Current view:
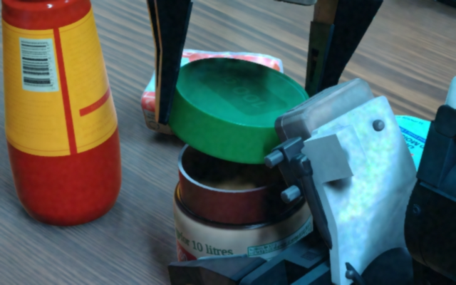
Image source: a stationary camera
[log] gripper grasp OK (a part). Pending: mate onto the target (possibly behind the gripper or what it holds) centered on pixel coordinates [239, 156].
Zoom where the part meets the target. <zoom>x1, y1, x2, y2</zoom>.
<zoom>100, 10, 330, 240</zoom>
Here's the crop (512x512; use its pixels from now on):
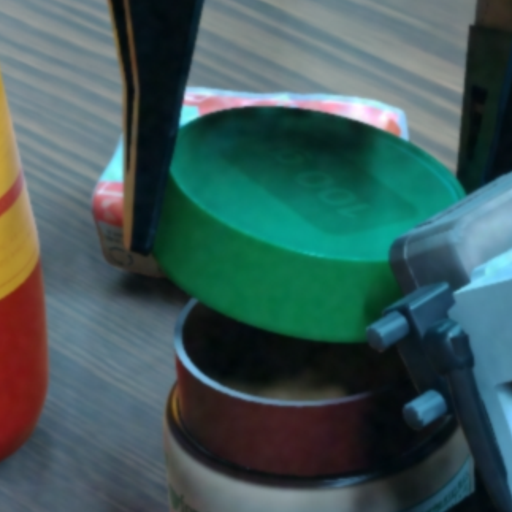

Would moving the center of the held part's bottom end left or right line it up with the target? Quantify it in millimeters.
right, 1.4 mm

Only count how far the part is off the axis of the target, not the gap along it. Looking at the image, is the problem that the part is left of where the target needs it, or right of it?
It's left of it.

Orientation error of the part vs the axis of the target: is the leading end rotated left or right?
left

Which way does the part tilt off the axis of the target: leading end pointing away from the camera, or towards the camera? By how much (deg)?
towards, 2°

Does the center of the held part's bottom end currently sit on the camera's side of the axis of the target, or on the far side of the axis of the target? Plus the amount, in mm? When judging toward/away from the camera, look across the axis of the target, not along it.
far side, 11.5 mm

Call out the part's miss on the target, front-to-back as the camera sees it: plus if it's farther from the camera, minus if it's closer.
+11.5 mm

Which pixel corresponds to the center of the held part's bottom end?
[300, 259]

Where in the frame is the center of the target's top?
[311, 327]

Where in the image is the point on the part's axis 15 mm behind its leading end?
[314, 199]

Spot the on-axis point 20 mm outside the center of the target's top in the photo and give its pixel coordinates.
[306, 247]

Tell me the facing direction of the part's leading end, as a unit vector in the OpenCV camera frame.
[-0.20, 0.85, 0.49]

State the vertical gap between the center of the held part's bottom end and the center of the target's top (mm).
10.0 mm

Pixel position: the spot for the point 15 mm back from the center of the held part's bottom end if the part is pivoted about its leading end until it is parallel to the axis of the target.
[296, 199]

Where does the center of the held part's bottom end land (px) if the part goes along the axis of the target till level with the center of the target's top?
[302, 298]
